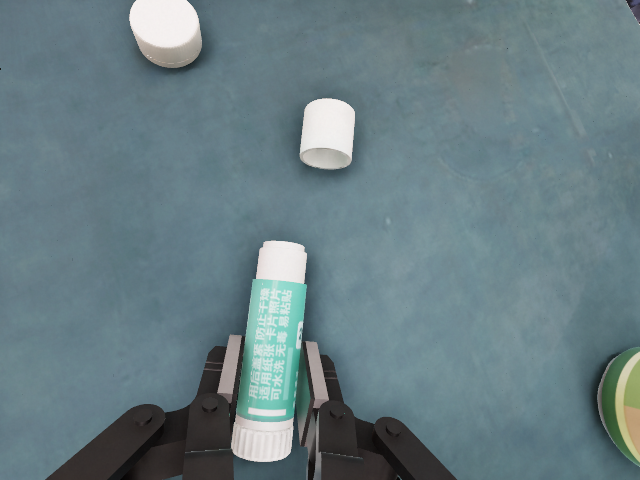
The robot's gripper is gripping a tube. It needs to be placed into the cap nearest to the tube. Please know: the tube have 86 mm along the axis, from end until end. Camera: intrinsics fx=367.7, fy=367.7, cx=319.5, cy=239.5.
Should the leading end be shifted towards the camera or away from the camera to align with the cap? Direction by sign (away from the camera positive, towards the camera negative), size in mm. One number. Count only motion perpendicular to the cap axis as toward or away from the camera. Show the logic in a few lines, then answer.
Leading end at (284, 244), cap at (325, 159)
Gap along the axis ≈ 43.9 mm
Pushed straight in, it lands at (294, 154)
Its miss has a component of 0.8 px towards the camera
Scale that way ≈ 0.86 px/mm
Offset = 0.8 / 0.86 = 0.9 mm
=> 0.9

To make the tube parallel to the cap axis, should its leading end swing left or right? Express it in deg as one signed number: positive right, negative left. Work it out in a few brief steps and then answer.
Leading end at (284, 244)
50 mm back along its center line: (271, 359)
If it were straight, that would be at (271, 359)
The difference has a component of 0.1 px right
At about 2.35 px/mm, that's 0.1 / 2.35 = 0.0 mm
Its back end leans asin(0.0 / 50) = 0° that way
=> 0
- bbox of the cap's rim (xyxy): [303, 149, 348, 168]
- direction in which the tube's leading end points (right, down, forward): [0.09, -0.98, 0.19]
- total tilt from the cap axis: 0°
